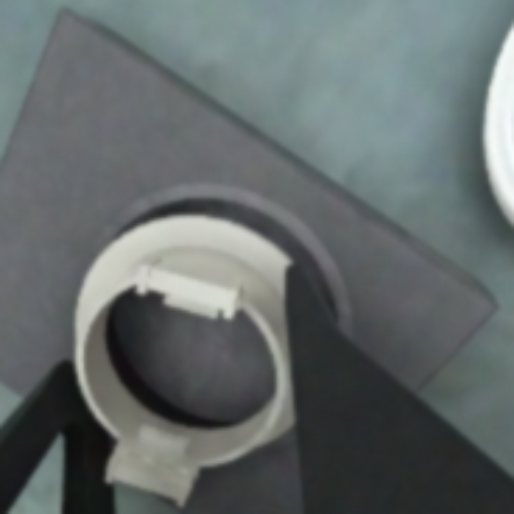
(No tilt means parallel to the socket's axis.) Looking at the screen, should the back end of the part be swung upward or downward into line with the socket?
upward
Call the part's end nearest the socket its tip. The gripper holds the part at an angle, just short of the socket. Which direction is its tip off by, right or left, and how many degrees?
Left, 4 degrees
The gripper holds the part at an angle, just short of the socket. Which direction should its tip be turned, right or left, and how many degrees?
Right, 4 degrees
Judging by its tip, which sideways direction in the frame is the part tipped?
Left
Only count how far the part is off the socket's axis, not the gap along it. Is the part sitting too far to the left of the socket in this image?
Yes
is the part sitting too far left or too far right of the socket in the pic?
too far left
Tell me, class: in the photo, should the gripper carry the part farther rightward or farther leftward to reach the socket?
It should carry it farther rightward.
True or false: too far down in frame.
True
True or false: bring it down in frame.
False
